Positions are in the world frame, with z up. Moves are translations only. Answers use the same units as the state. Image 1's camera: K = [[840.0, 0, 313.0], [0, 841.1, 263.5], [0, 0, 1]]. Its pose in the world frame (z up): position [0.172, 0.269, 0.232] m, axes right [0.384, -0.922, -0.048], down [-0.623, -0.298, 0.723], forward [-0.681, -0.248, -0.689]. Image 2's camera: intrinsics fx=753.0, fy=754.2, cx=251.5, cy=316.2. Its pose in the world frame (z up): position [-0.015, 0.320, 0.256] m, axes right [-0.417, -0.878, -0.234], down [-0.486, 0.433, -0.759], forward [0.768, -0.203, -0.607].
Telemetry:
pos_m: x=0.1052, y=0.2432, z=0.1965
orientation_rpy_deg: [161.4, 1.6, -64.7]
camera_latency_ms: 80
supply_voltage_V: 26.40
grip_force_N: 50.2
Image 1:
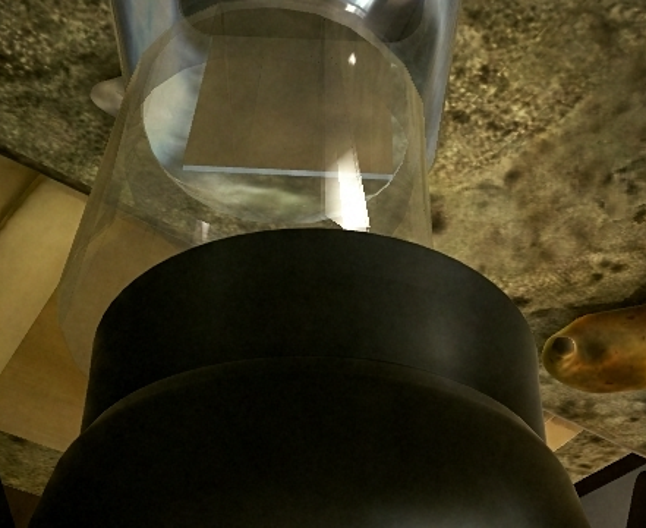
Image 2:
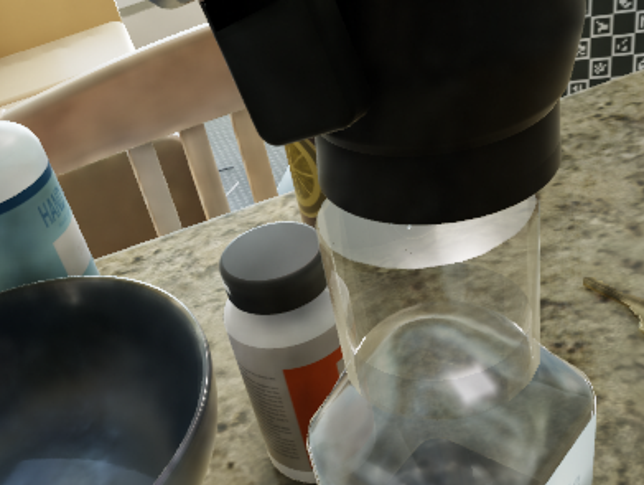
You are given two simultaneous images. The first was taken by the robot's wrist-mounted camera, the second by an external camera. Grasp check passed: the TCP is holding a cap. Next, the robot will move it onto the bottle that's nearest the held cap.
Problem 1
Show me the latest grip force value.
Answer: 50.2 N
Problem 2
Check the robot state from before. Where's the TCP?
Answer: x=0.1052, y=0.2432, z=0.1965
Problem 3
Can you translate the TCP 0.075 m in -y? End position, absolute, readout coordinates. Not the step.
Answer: x=0.1052, y=0.1682, z=0.1965
